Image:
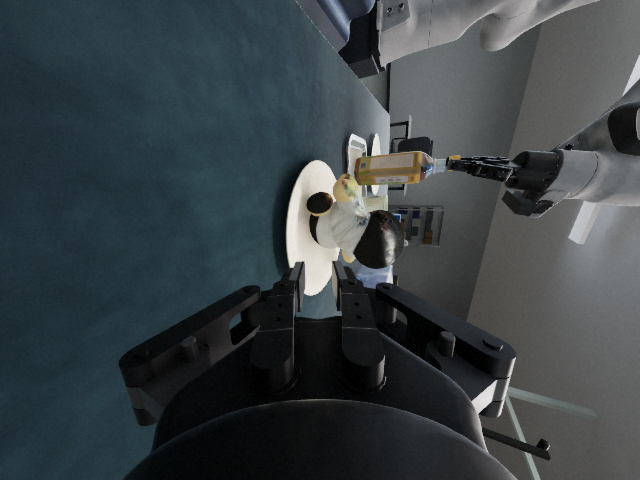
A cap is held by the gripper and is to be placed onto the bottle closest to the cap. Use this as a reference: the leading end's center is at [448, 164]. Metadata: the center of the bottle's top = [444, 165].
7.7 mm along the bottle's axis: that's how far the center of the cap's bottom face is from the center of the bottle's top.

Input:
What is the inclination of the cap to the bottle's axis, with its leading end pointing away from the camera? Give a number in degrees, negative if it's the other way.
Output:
2
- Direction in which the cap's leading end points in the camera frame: [-0.89, -0.01, 0.45]
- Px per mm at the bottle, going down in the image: 0.5
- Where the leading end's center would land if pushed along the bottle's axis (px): [444, 164]
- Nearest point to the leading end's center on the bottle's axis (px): [448, 165]
